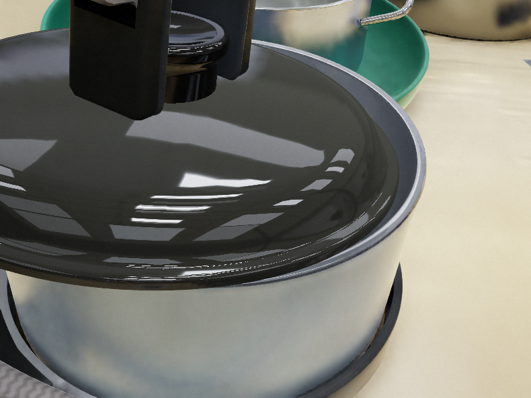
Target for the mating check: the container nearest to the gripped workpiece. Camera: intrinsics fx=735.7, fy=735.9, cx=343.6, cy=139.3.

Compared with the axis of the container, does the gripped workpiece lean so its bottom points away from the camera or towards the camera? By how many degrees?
Towards, 7.0°
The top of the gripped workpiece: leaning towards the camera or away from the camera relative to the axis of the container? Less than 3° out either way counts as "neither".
Away
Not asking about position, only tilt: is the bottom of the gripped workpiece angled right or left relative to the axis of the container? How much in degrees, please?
Left, 3.6°
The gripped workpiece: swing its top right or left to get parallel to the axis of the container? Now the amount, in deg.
Left, 3.6°
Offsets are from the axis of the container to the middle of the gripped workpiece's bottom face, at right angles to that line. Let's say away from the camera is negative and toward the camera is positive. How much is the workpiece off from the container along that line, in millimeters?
+22 mm
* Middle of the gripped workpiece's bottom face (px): (158, 136)
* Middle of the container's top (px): (214, 130)
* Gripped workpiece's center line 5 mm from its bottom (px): (159, 118)
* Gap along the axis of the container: 12 mm
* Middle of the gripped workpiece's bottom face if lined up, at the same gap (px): (215, 93)
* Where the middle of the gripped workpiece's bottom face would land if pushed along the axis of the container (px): (159, 175)
